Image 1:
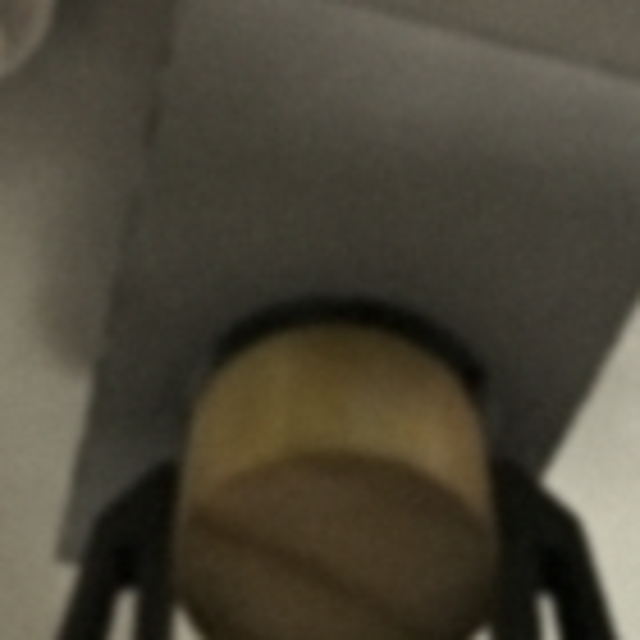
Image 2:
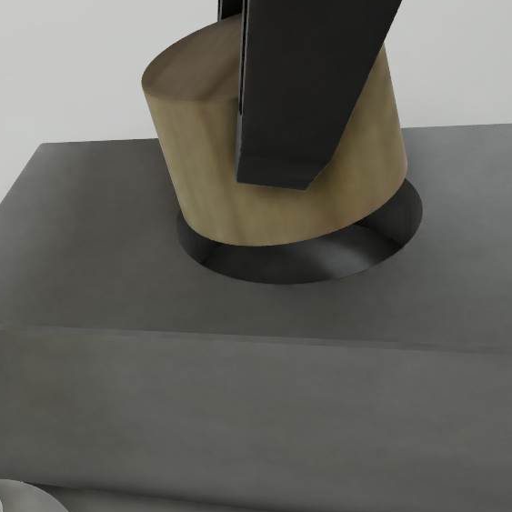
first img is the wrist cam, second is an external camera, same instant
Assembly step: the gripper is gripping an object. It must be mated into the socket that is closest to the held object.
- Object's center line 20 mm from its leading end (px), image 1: [334, 572]
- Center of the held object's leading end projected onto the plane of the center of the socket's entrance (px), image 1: [337, 415]
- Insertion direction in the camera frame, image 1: [0.12, -0.60, 0.79]
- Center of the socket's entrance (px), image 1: [341, 416]
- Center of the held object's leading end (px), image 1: [334, 445]
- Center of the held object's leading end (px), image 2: [290, 184]
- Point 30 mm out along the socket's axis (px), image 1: [323, 632]
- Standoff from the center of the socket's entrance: 4.9 mm
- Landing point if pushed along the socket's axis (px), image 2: [293, 213]
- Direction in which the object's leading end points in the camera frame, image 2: [0.34, 0.84, 0.42]
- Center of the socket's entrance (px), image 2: [294, 212]

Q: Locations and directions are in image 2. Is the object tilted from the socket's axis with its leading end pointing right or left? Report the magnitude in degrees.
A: Right, 7°
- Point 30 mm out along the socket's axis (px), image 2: [273, 17]

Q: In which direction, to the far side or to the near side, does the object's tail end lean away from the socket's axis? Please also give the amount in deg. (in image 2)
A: Far side, 3°
